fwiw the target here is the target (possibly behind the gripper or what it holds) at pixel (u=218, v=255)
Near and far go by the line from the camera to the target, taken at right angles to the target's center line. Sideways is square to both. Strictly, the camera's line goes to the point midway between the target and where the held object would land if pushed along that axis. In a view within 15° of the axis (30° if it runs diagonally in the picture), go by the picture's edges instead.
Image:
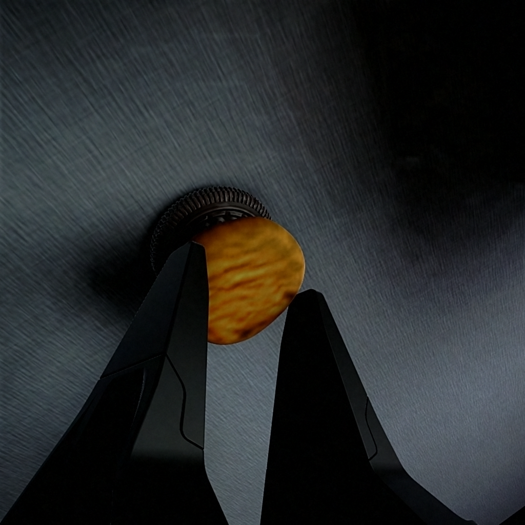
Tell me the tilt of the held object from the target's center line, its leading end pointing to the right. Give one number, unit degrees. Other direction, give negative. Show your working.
Leading end at [233, 278]
10 mm back along its center line: [246, 297]
If it were straight, that would be at [245, 297]
The difference has a component of 0.6 px to the right
At about 3.47 px/mm, that's 0.6 / 3.47 = 0.2 mm
Its rear end leans asin(0.2 / 10) = 1° that way, so its leading end points to the left
So: -1
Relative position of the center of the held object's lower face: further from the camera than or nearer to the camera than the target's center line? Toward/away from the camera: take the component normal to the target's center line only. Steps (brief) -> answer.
Leading end at [233, 278], target at [218, 255]
Gap along the axis ≈ 17.1 mm
Pushed straight on, it lands at [215, 249]
Its miss has a component of 6.4 px nearer to the camera
Scale that way ≈ 2.37 px/mm
Offset = 6.4 / 2.37 = 2.7 mm
So: Nearer
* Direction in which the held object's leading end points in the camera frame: [-0.42, -0.52, 0.75]
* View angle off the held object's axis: 41°
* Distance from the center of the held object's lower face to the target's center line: 2.7 mm
